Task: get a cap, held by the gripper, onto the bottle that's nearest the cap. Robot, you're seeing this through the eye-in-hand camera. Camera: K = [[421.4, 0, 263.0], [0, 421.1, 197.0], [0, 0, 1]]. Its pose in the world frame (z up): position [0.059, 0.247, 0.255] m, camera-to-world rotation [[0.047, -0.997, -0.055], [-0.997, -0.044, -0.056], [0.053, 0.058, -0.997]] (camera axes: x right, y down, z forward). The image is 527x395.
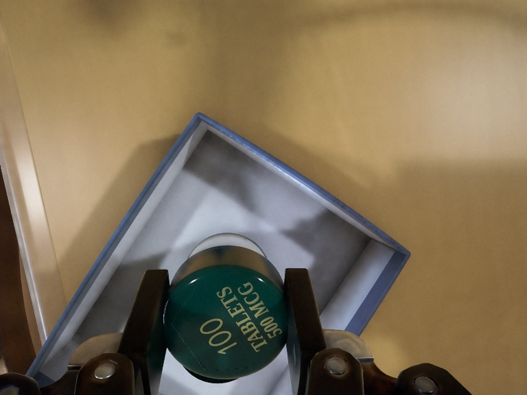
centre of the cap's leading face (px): (227, 297)
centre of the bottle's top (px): (218, 341)
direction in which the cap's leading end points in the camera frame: [-0.05, -0.28, 0.96]
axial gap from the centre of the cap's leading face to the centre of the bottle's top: 7 mm
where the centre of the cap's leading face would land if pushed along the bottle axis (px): (228, 291)
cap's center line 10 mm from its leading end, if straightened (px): (226, 306)
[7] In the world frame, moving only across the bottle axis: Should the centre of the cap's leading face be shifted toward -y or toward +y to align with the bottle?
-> +y
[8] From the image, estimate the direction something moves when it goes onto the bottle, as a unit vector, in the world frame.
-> [0.00, 0.00, -1.00]
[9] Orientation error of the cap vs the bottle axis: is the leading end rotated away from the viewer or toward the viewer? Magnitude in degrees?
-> toward, 13°
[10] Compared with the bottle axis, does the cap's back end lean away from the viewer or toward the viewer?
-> away
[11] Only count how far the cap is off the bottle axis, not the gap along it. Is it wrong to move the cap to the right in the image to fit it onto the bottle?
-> Yes
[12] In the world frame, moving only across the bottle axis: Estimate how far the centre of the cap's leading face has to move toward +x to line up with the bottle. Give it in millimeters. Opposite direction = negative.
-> -18
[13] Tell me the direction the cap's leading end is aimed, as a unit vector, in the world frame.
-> [0.23, 0.01, -0.97]
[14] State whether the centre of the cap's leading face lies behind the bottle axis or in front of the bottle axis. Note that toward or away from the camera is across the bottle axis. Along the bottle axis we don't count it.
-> in front
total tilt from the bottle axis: 13°
